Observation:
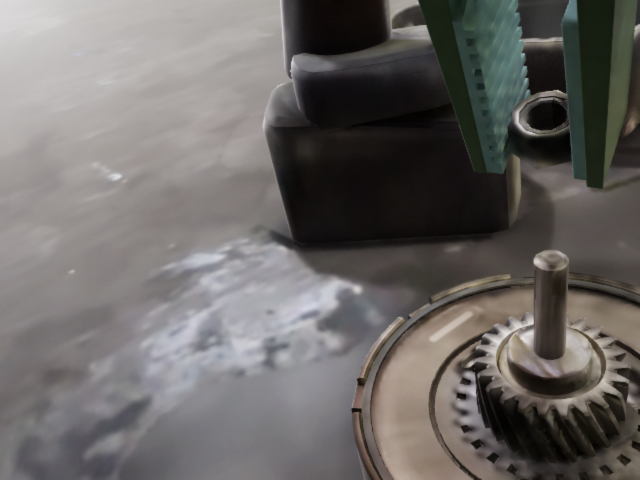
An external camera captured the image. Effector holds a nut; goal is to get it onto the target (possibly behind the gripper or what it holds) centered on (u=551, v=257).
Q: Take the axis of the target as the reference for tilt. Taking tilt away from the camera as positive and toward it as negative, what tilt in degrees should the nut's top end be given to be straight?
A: +18°
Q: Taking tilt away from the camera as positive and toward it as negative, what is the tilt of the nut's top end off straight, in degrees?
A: -18°
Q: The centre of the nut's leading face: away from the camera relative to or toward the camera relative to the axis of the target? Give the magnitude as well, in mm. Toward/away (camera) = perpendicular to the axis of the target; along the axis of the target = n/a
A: away, 0.3 mm
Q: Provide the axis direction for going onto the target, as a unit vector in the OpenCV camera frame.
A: [0.18, 0.81, 0.56]
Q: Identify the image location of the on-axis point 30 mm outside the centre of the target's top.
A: [553, 160]
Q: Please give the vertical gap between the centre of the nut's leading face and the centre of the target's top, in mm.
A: 35.5 mm
